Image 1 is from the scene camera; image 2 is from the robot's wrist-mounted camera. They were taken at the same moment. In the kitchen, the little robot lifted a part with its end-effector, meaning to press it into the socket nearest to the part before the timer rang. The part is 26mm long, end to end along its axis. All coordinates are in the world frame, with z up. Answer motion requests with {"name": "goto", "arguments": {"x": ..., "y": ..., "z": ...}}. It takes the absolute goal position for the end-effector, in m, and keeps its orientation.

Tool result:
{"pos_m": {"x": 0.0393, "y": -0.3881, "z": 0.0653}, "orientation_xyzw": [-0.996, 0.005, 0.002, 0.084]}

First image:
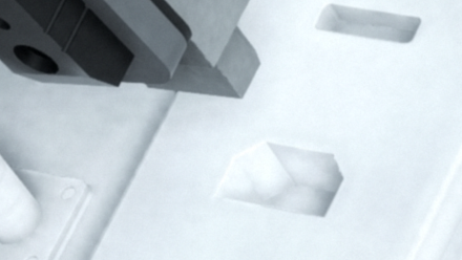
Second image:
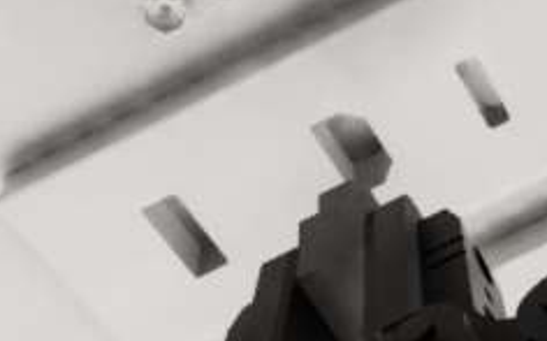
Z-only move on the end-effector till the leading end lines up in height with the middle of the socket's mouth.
{"name": "goto", "arguments": {"x": 0.0393, "y": -0.3881, "z": 0.0406}}
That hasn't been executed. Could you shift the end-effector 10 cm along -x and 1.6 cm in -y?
{"name": "goto", "arguments": {"x": -0.0607, "y": -0.4041, "z": 0.0653}}
